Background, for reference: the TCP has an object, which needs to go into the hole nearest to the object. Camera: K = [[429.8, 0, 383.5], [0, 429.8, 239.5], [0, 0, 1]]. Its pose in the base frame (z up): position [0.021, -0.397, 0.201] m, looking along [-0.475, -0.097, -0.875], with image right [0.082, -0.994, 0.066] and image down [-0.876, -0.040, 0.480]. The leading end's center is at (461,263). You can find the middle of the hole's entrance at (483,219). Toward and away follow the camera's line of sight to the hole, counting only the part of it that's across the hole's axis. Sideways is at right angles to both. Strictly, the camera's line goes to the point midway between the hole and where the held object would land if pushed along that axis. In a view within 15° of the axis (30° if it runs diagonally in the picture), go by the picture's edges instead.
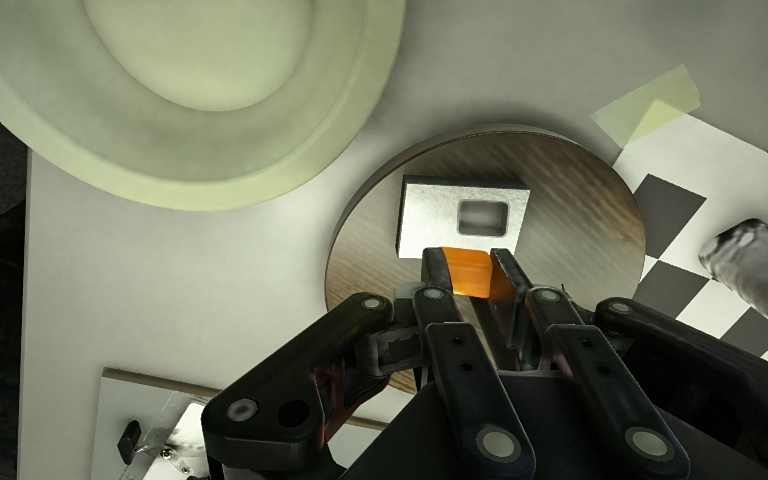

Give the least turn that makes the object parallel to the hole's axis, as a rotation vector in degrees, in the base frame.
[9, 3, 0]
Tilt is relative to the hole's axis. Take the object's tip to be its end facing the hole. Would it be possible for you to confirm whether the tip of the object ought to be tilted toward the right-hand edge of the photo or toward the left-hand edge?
It ought to be tilted toward the left-hand edge.
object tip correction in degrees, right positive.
-9
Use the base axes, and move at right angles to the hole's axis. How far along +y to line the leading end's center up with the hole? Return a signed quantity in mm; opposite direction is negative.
-15.2
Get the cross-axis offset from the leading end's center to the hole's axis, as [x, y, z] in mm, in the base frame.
[7.2, -15.2, 0.0]
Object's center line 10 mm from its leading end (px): (463,277)
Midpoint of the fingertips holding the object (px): (461,271)
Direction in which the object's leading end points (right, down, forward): [0.09, -0.52, 0.85]
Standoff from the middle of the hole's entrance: 27.6 mm
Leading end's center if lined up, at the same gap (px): (501,249)
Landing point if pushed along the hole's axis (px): (448,231)
